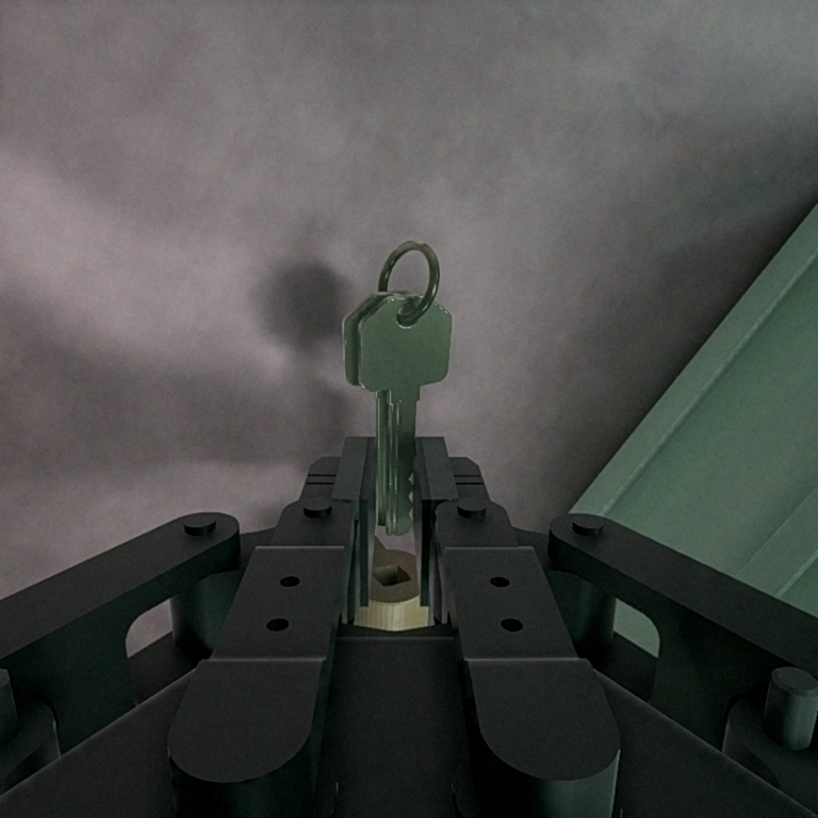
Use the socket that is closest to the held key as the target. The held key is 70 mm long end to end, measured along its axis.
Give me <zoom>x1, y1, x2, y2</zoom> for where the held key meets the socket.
<zoom>250, 430, 490, 670</zoom>
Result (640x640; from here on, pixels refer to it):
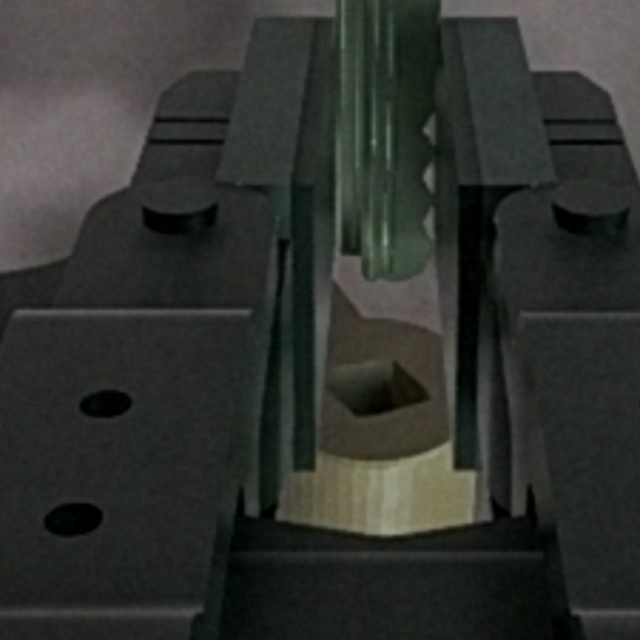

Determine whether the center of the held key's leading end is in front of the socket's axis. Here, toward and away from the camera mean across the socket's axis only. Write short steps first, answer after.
Leading end at (379, 265), socket at (373, 385)
Gap along the axis ≈ 6.9 mm
Pushed straight in, it lands at (377, 325)
Its miss has a component of 60.6 px away from the viewer
Scale that way ≈ 7.25 px/mm
Offset = 60.6 / 7.25 = 8.4 mm
Answer: No

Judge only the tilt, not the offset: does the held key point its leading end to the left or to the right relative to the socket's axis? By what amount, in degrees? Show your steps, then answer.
Leading end at (379, 265)
20 mm back along its center line: (383, 80)
If it were straight, that would be at (387, 79)
The difference has a component of 3.4 px to the left
At about 11.59 px/mm, that's 3.4 / 11.59 = 0.3 mm
Its back end leans asin(0.3 / 20) = 1° that way, so its leading end points to the right
Answer: Right, 1°
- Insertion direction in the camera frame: [-0.04, 0.89, 0.46]
